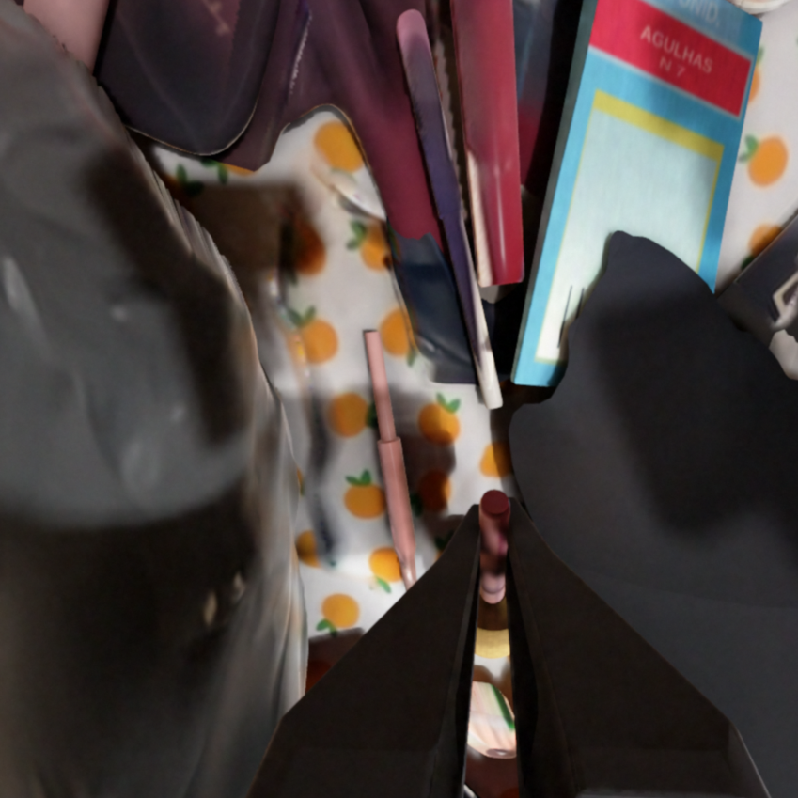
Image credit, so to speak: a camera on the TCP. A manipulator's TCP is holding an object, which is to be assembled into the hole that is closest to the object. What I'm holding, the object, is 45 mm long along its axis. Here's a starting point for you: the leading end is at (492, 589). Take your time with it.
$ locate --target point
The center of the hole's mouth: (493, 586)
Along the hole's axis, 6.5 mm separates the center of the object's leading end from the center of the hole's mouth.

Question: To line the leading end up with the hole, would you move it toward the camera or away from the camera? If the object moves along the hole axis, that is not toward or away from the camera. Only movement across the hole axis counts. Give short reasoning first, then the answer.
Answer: Leading end at (492, 589), hole at (493, 586)
Gap along the axis ≈ 6.5 mm
Pushed straight in, it lands at (491, 599)
Its miss has a component of 13.0 px toward the camera
Scale that way ≈ 2.8 px/mm
Offset = 13.0 / 2.8 = 4.6 mm
Answer: Away
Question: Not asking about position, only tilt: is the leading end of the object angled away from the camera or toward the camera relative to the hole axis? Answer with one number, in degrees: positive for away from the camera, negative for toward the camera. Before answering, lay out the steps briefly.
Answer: If it were straight, the object would be seen about 28° from end-on
It's seen about 27° from end-on
Its tail end leans 28 - 27 = 1° toward the camera, so its leading end points away from the camera
Answer: 1
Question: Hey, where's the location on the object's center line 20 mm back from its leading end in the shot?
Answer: (493, 556)
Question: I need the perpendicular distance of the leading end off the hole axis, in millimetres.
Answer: 4.7
